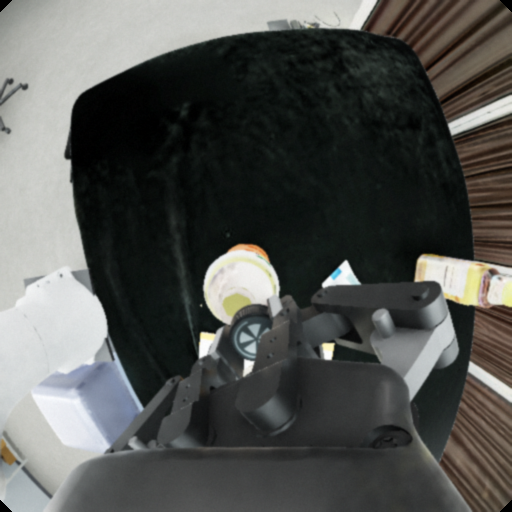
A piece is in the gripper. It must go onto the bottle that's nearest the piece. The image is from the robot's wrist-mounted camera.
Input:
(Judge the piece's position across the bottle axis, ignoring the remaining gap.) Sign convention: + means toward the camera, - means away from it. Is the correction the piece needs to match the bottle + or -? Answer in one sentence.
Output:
The correction is +.
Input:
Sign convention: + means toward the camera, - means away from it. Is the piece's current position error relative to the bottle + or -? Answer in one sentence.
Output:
The error is -.
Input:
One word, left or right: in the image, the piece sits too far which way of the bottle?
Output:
right
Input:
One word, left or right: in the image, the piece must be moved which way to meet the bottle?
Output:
left
